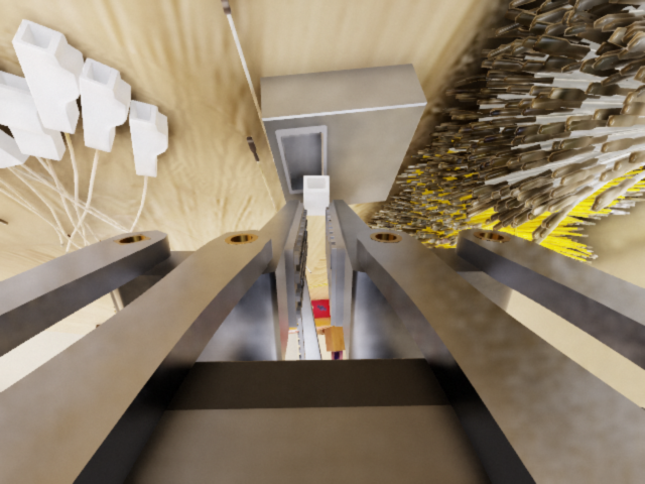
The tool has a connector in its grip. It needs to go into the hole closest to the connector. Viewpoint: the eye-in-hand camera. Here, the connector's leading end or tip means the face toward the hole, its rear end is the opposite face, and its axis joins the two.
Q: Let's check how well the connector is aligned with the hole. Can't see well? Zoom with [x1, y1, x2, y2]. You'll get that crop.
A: [210, 90, 370, 250]
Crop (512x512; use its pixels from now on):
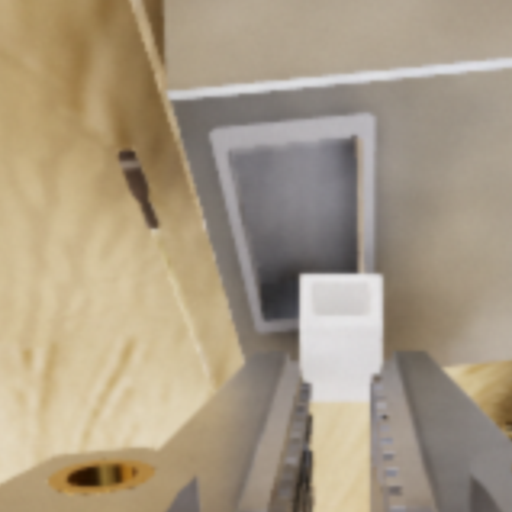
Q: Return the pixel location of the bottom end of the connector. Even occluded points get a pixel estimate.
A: [340, 321]
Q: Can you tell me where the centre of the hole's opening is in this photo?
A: [305, 242]
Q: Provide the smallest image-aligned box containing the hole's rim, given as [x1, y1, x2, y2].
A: [225, 135, 364, 321]
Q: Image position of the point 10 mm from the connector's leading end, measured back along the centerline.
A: [341, 390]
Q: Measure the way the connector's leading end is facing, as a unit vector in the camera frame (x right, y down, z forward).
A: [-0.01, -0.97, 0.24]
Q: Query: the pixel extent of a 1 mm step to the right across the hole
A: 8.3
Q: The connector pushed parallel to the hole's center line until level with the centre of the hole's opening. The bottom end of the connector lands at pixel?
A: [338, 305]
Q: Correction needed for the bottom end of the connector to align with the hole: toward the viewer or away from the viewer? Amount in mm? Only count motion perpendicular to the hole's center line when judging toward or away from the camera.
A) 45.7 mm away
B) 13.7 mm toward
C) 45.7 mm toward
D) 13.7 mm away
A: B
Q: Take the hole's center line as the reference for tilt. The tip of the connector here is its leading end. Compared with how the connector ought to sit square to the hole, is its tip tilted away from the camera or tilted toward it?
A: Toward it
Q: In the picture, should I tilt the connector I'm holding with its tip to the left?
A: Yes
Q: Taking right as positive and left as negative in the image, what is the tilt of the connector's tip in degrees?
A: 6°
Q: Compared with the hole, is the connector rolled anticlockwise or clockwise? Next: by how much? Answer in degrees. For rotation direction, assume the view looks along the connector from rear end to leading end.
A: clockwise, 2°
